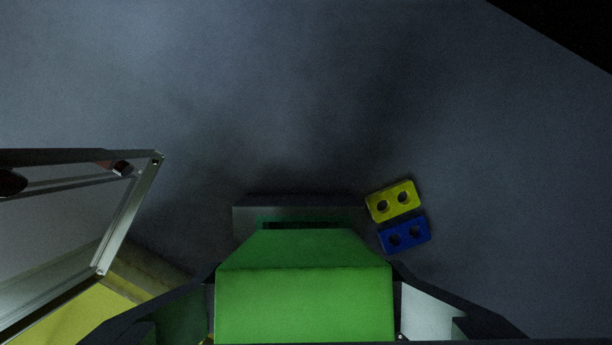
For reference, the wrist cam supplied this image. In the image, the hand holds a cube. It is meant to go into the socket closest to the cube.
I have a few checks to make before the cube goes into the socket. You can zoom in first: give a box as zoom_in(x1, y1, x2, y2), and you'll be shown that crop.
zoom_in(210, 115, 440, 345)
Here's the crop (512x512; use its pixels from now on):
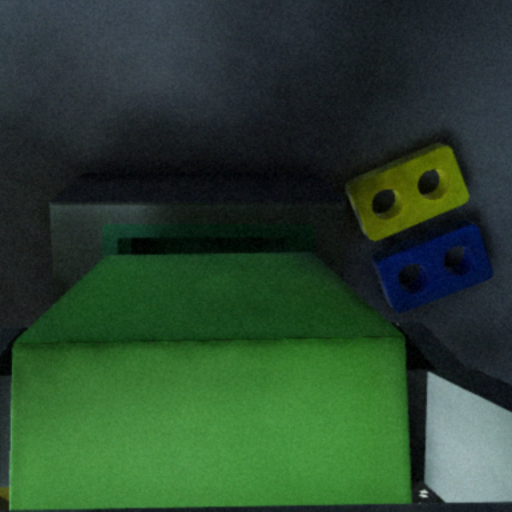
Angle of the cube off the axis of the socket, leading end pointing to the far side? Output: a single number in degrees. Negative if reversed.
11
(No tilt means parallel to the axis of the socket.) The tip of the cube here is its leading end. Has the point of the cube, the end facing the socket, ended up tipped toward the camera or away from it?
Away from it
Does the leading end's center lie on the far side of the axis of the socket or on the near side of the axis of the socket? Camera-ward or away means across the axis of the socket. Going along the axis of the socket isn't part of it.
Near side
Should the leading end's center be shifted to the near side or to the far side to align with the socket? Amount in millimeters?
3.8 mm to the far side
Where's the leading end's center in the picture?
(210, 352)
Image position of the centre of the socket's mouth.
(209, 317)
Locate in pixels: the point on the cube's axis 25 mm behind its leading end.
(210, 399)
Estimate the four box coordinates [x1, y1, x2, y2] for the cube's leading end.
[103, 251, 317, 456]
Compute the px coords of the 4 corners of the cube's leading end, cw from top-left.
(104, 254), (312, 251), (317, 452), (103, 456)
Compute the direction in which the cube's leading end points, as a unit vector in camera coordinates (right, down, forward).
[-0.01, 0.07, 1.00]
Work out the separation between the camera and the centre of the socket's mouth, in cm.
16.3 cm
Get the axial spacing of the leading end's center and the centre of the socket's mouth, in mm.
24.4
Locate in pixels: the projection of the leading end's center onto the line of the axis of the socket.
(210, 364)
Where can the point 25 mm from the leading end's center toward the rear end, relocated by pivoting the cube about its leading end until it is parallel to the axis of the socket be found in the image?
(211, 421)
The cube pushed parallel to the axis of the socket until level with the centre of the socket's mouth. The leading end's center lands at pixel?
(209, 306)
